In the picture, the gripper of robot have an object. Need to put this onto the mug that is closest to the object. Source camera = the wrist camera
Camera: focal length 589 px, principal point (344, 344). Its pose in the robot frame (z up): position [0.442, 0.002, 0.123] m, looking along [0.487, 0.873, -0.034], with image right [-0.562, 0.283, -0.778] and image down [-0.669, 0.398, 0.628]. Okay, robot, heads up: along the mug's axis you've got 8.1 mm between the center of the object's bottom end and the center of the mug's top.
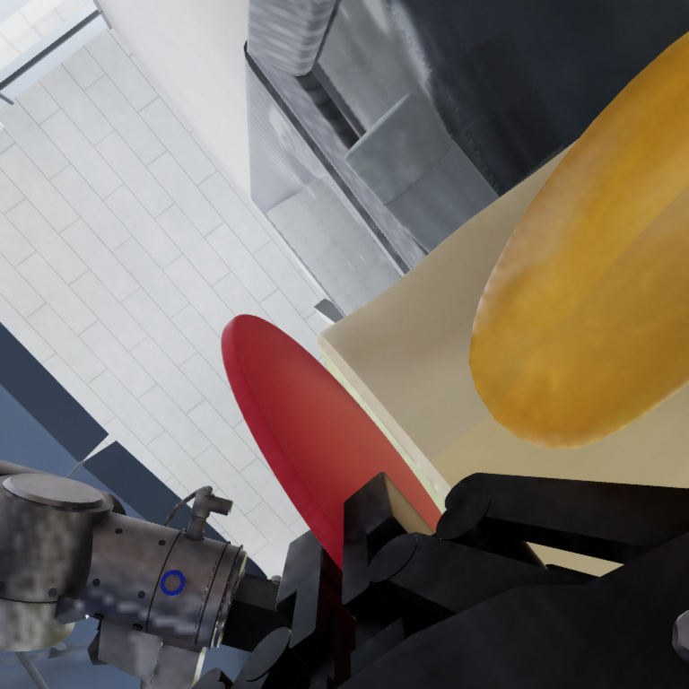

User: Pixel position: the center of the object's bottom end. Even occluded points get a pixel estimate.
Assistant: (374, 472)
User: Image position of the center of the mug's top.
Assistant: (448, 504)
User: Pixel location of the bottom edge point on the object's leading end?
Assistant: (511, 659)
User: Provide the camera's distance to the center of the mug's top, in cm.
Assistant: 13.3 cm
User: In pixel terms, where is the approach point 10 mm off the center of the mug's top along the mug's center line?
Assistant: (412, 534)
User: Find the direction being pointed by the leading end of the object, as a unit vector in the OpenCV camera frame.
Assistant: [0.77, -0.63, -0.11]
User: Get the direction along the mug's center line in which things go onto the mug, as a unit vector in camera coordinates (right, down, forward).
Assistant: [0.78, -0.63, 0.03]
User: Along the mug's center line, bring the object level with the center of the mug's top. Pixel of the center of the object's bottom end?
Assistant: (403, 449)
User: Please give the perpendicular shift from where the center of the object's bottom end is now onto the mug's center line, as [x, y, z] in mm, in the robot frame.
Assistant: [-13.7, 6.6, 0.0]
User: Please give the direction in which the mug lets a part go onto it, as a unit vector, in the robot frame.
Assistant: [0.00, 0.00, -1.00]
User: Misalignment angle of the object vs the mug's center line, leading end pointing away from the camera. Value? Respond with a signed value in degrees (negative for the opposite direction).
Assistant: -8.2
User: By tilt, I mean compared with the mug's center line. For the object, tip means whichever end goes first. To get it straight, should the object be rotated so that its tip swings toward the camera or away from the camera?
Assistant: Away from the camera
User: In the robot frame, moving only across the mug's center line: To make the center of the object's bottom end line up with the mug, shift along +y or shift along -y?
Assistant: +y
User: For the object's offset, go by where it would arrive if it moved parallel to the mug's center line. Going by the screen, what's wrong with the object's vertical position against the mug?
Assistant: It's high
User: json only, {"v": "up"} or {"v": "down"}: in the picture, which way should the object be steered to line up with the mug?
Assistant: {"v": "down"}
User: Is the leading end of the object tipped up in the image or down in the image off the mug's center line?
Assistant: Down
